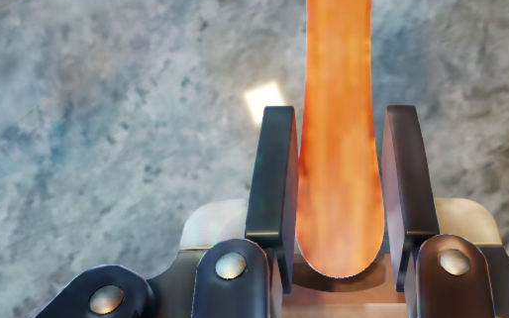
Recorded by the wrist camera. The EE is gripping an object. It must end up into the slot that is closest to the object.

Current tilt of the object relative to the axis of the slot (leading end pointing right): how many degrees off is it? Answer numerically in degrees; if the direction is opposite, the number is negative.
0
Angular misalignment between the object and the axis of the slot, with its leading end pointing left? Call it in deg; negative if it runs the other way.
0
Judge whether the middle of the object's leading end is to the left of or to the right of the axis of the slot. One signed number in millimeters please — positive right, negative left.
0
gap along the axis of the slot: 4 mm
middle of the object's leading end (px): [338, 269]
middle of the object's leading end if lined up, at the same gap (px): [337, 265]
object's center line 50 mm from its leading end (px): [342, 122]
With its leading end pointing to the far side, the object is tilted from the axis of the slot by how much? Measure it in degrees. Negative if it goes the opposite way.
9
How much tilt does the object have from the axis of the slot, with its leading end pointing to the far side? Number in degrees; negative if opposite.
9
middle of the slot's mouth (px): [337, 277]
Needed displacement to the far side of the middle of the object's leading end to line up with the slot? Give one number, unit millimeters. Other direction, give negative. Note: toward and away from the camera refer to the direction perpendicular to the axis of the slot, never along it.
2
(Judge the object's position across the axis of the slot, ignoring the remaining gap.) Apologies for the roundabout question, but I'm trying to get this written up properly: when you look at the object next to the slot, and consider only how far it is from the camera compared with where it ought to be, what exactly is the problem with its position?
It's too close to the camera
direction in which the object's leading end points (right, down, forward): [-0.04, 0.81, 0.59]
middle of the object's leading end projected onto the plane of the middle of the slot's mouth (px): [337, 281]
